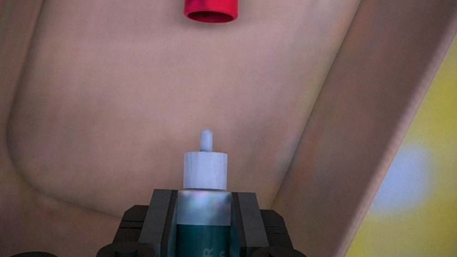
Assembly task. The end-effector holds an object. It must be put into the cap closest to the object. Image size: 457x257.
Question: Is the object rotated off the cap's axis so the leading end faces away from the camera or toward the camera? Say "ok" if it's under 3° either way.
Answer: away
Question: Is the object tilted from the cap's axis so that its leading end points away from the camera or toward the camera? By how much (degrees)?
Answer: 5.0° away
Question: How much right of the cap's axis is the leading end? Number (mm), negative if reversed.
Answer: 0.4
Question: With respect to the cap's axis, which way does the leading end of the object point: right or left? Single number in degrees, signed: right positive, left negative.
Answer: -1.1
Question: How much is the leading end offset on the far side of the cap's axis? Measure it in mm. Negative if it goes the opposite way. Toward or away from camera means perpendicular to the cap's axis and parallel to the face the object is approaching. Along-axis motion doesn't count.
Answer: -1.8
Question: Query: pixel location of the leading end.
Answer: x=206, y=128
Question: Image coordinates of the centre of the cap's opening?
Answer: x=210, y=16
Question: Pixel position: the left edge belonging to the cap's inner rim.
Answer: x=187, y=15
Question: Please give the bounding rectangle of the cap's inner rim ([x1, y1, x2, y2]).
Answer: [187, 10, 233, 22]
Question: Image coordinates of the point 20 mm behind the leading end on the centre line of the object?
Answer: x=204, y=198
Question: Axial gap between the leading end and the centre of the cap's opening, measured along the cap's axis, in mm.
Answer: 33.2 mm
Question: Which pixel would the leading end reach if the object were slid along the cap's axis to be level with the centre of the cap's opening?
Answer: x=212, y=15
